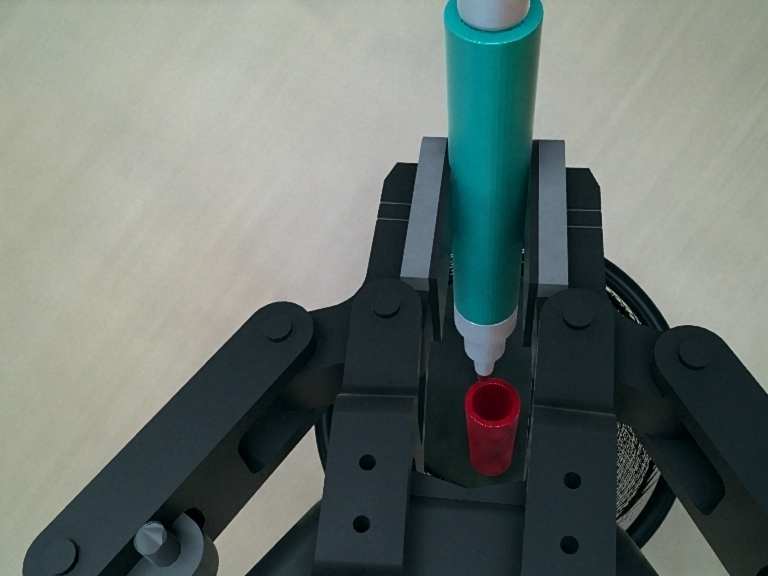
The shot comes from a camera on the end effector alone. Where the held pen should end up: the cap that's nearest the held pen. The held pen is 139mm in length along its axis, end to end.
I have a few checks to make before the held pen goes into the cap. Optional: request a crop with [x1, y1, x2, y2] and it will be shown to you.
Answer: [420, 310, 540, 430]
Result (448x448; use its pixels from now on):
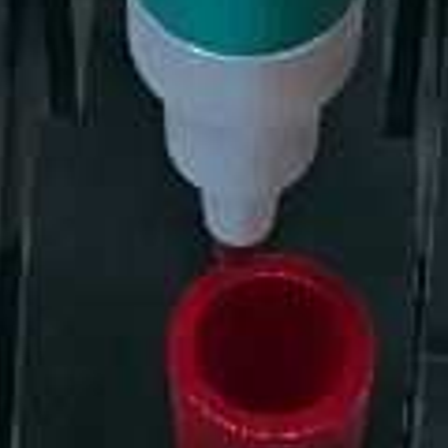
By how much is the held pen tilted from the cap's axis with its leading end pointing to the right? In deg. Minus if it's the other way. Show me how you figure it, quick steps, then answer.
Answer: Leading end at (238, 259)
30 mm back along its center line: (243, 63)
If it were straight, that would be at (241, 59)
The difference has a component of 2.1 px to the right
At about 14.28 px/mm, that's 2.1 / 14.28 = 0.1 mm
Its back end leans asin(0.1 / 30) = 0° that way
Answer: 0
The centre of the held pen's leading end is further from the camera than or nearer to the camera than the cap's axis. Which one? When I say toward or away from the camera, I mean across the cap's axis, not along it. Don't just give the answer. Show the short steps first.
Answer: Leading end at (238, 259), cap at (271, 344)
Gap along the axis ≈ 11.1 mm
Pushed straight in, it lands at (237, 322)
Its miss has a component of 19.9 px further from the camera
Scale that way ≈ 11.03 px/mm
Offset = 19.9 / 11.03 = 1.8 mm
Answer: further
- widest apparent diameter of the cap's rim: 154 px
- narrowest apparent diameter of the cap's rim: 136 px
